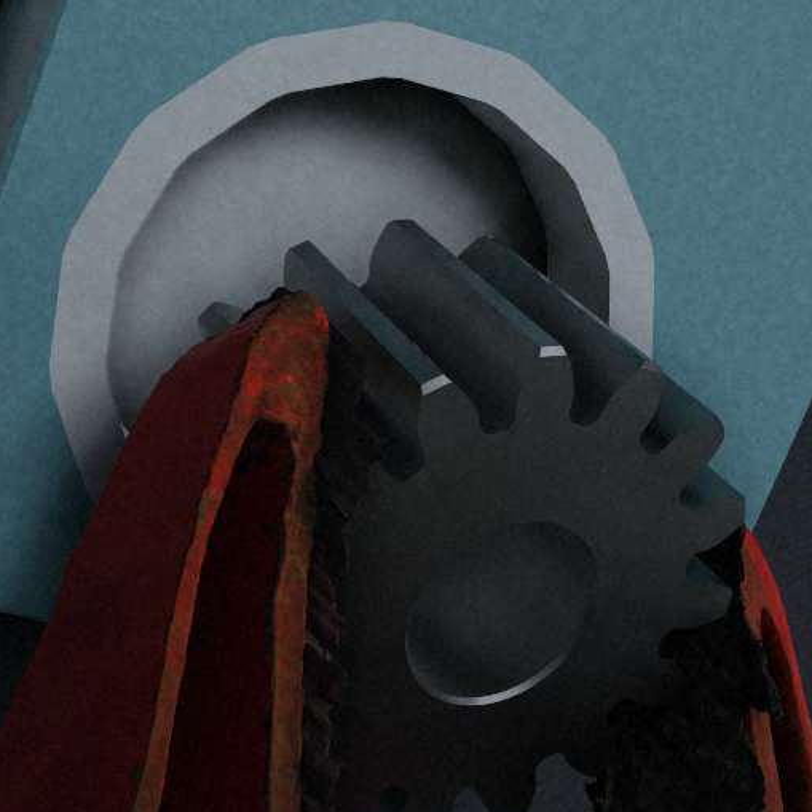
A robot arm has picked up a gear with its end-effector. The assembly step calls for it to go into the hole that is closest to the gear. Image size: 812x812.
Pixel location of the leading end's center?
(368, 452)
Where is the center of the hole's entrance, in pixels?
(372, 342)
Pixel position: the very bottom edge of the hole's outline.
(376, 581)
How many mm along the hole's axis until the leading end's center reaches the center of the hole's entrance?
5 mm
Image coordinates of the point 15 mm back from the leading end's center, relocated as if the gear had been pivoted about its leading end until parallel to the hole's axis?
(421, 517)
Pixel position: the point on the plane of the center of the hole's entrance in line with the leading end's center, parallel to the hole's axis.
(354, 435)
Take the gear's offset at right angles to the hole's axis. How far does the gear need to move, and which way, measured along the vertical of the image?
8 mm toward the top
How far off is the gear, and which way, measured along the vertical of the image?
8 mm toward the bottom
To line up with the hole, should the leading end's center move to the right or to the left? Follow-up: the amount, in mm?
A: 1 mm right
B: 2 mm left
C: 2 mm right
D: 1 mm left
C
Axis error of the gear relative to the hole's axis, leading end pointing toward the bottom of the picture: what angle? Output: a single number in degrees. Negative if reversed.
-10
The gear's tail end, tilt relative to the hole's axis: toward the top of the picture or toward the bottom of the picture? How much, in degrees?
10° down
